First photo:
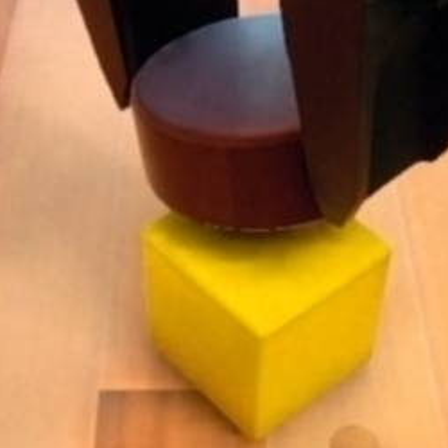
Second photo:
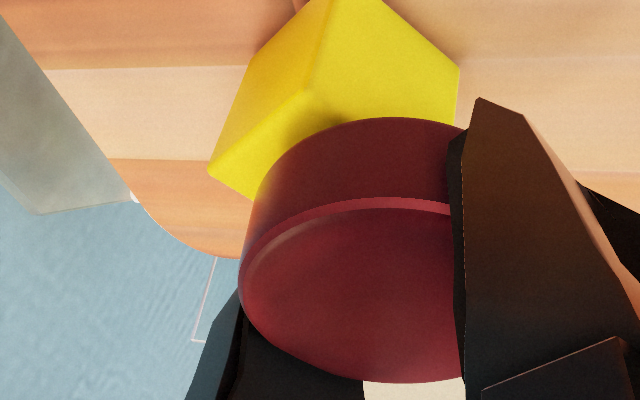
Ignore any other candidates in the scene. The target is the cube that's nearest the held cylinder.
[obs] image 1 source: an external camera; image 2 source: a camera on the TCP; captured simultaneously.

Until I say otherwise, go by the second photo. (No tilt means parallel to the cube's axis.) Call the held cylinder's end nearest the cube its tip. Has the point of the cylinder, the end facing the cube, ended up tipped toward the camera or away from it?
Away from it
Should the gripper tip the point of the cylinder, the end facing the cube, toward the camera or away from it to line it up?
Toward the camera
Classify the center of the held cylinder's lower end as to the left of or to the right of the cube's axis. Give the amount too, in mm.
Right, 12 mm
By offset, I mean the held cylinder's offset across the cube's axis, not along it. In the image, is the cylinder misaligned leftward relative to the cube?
No
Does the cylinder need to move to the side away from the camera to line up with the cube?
Yes
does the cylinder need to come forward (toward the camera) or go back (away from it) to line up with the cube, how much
back, 2 mm
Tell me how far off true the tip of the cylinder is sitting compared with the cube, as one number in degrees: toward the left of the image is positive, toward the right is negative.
6°
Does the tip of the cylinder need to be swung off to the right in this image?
Yes.
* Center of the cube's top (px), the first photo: (265, 236)
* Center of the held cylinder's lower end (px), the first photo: (272, 158)
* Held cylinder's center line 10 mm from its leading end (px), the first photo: (266, 105)
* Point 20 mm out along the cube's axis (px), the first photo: (271, 138)
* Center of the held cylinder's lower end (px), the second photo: (391, 221)
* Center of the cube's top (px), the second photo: (319, 183)
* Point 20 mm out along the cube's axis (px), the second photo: (290, 292)
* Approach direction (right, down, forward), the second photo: [0.21, -0.80, 0.56]
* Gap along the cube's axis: 6 mm
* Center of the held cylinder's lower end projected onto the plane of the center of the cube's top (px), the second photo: (396, 192)
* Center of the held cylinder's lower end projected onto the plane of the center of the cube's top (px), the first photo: (271, 183)
